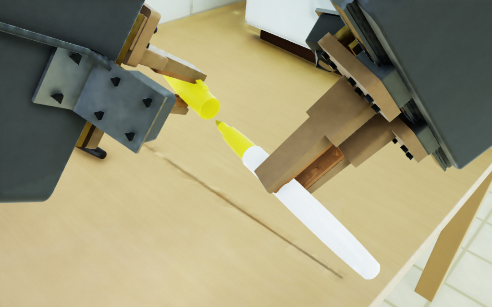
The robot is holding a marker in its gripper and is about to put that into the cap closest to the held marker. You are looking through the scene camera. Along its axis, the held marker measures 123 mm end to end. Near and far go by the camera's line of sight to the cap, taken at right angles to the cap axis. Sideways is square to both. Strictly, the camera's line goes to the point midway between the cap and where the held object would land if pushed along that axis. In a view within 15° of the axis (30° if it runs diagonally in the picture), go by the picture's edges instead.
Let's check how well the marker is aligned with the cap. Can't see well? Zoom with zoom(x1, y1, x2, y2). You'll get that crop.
zoom(160, 80, 260, 180)
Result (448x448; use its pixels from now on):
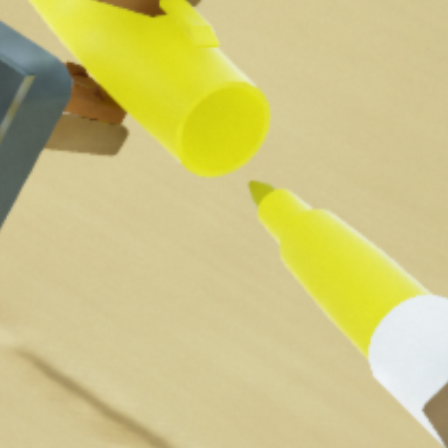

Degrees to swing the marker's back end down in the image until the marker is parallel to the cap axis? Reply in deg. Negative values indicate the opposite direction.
0.4

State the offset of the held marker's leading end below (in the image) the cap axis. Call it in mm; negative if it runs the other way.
2.3

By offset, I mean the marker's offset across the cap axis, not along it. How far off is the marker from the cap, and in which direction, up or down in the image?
2.3 mm down

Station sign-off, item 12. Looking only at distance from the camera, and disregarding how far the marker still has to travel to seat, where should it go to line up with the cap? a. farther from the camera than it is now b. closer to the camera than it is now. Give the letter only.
b

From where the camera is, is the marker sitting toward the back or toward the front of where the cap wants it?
back
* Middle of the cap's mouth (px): [223, 129]
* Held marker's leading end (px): [251, 183]
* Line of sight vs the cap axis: 41.5°
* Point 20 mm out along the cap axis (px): [306, 209]
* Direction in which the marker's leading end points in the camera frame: [-0.54, -0.52, 0.66]
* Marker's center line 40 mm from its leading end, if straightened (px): [427, 357]
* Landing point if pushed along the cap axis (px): [236, 168]
